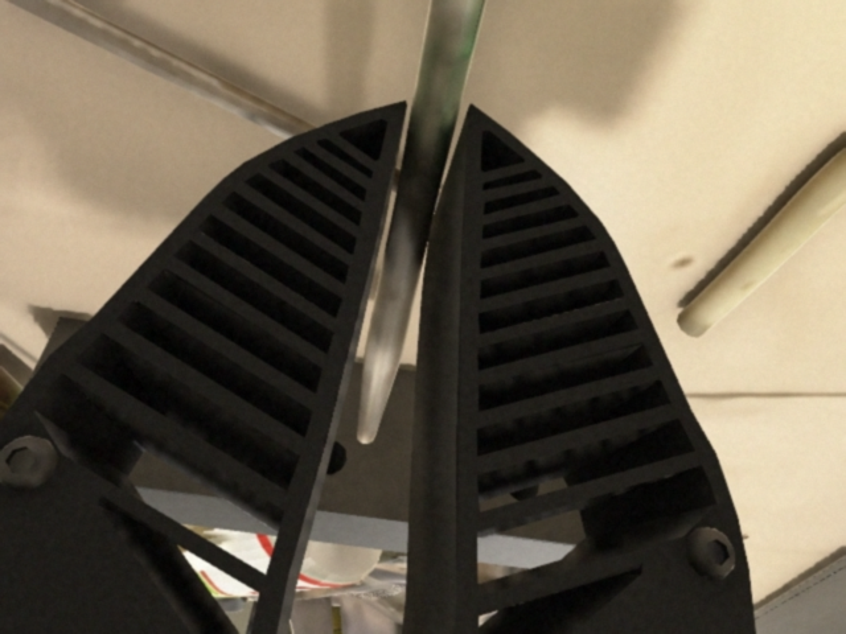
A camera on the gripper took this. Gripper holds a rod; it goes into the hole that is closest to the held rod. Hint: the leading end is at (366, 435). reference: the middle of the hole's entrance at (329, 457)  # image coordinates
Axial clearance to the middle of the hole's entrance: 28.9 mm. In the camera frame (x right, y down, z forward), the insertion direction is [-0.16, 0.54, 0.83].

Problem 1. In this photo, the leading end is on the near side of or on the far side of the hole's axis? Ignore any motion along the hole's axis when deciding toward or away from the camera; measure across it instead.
Near side
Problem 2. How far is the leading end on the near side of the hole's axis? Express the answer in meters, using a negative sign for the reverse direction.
+0.0044
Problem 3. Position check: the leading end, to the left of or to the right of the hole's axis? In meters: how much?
Right, 0.0077 m
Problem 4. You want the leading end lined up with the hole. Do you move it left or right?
Left
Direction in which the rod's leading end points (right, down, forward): [-0.16, 0.54, 0.83]
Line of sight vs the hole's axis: 20 degrees
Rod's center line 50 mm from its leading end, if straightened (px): (394, 308)
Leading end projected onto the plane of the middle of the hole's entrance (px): (356, 478)
